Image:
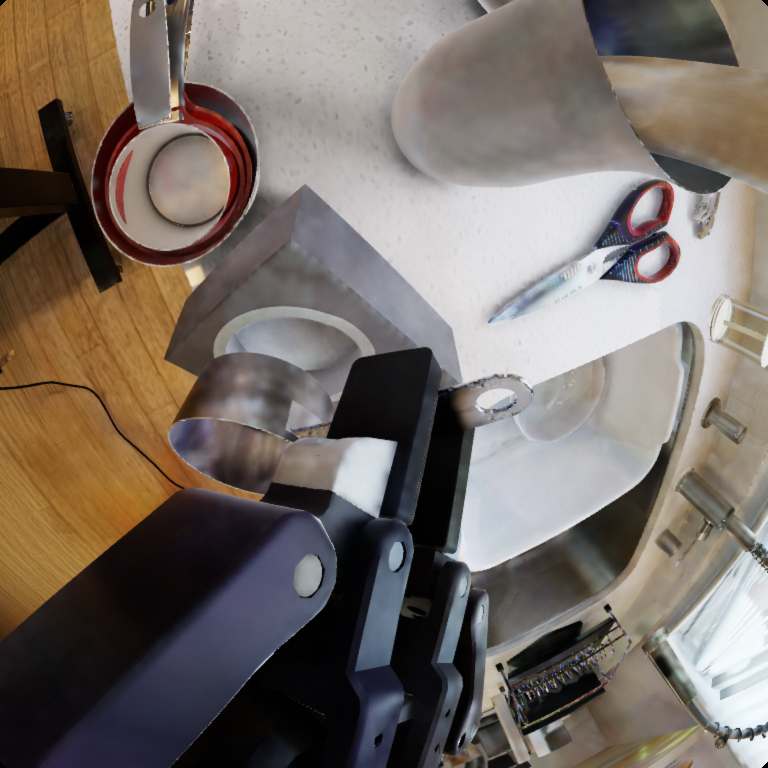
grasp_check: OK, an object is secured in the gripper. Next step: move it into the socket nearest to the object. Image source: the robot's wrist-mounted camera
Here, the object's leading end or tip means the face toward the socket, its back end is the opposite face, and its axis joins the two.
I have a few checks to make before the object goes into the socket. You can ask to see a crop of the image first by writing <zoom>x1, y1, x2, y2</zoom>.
<zoom>130, 210, 470, 550</zoom>
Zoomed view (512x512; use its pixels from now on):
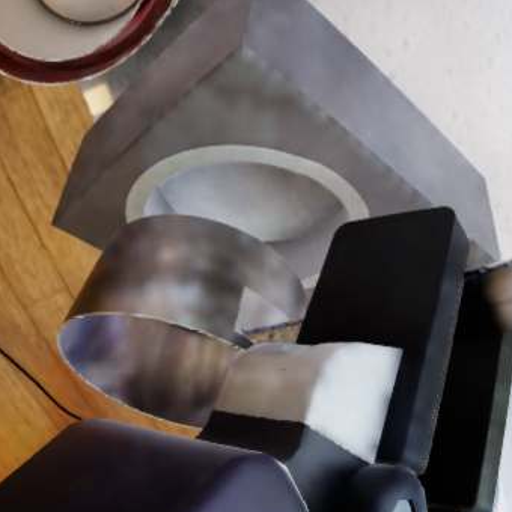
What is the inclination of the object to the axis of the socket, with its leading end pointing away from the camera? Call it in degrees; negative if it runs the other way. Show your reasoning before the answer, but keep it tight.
If it were straight, the object would be seen about 60° from end-on
It's seen about 57° from end-on
Its back end leans 60 - 57 = 3° nearer to the camera, so its leading end points further from the camera
Final answer: 3
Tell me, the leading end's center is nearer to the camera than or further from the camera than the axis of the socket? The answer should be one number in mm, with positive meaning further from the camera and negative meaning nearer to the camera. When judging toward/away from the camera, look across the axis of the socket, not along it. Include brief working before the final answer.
Leading end at [204, 283], socket at [247, 232]
Gap along the axis ≈ 17.5 mm
Pushed straight in, it lands at [212, 225]
Its miss has a component of 1.9 px nearer to the camera
Scale that way ≈ 2.22 px/mm
Offset = 1.9 / 2.22 = 0.9 mm
Final answer: -0.9
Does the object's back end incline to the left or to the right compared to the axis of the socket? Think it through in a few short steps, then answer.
Leading end at [204, 283]
20 mm back along its center line: [182, 354]
If it were straight, that would be at [195, 358]
The difference has a component of 12.3 px to the left
At about 4.34 px/mm, that's 12.3 / 4.34 = 2.8 mm
Its back end leans asin(2.8 / 20) = 8° that way, so its leading end points to the right
Final answer: left
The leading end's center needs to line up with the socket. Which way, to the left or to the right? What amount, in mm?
9.3 mm right
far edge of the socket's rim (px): [238, 284]
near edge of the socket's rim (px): [260, 161]
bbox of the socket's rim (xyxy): [144, 160, 350, 285]
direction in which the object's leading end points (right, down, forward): [0.07, -0.78, 0.62]
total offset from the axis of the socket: 9.4 mm
